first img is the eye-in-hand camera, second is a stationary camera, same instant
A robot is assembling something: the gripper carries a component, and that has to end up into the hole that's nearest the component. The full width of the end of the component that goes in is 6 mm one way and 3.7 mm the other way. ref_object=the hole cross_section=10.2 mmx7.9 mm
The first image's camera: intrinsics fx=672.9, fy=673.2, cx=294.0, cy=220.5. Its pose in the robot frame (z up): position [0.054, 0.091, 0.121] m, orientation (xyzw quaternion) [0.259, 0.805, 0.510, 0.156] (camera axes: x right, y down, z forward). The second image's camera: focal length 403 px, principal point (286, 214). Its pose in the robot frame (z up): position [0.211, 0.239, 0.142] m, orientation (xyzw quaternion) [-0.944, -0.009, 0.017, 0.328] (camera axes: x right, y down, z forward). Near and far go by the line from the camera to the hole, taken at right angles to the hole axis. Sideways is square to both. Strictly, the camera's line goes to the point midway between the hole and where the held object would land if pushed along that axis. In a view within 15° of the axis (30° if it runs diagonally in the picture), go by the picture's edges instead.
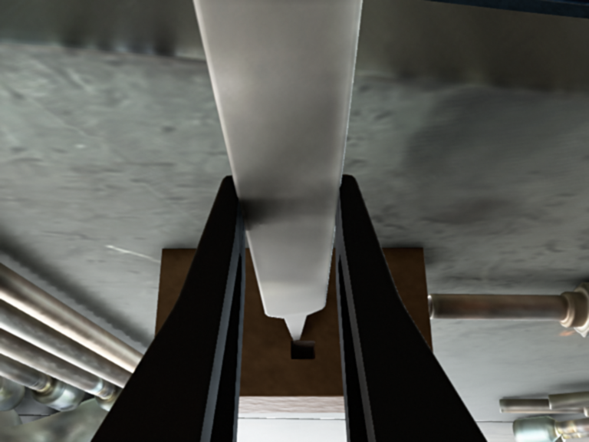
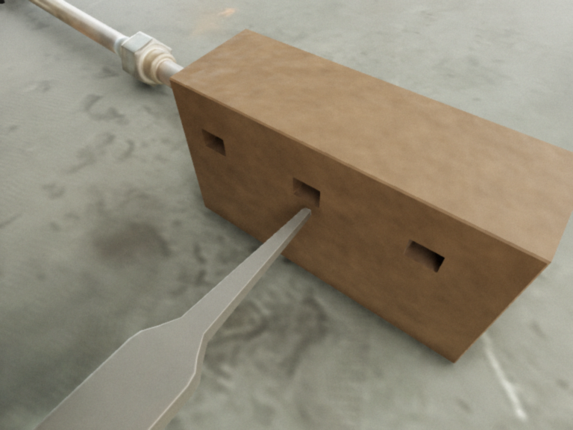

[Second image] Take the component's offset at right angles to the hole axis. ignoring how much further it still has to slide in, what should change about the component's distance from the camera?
make it closer
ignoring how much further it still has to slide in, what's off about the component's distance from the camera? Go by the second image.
it's too far
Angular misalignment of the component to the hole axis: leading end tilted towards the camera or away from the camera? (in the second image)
Away
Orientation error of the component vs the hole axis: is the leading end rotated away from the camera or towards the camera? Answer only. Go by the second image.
Away
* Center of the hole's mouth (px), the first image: (302, 349)
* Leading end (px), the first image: (296, 337)
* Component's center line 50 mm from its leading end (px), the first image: (294, 310)
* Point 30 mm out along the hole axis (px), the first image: (303, 329)
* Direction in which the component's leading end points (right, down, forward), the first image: [0.01, 0.35, 0.94]
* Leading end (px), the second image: (308, 211)
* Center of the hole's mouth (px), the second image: (306, 192)
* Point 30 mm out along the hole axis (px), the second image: (243, 259)
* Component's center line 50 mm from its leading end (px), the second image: (194, 330)
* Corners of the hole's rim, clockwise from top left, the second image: (292, 176), (320, 191), (319, 208), (292, 193)
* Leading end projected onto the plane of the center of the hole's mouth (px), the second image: (312, 205)
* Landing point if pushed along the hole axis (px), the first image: (296, 339)
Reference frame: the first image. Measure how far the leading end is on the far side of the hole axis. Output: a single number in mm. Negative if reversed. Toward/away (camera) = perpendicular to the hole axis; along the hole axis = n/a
4
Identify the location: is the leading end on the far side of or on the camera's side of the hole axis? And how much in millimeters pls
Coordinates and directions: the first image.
Far side, 4 mm
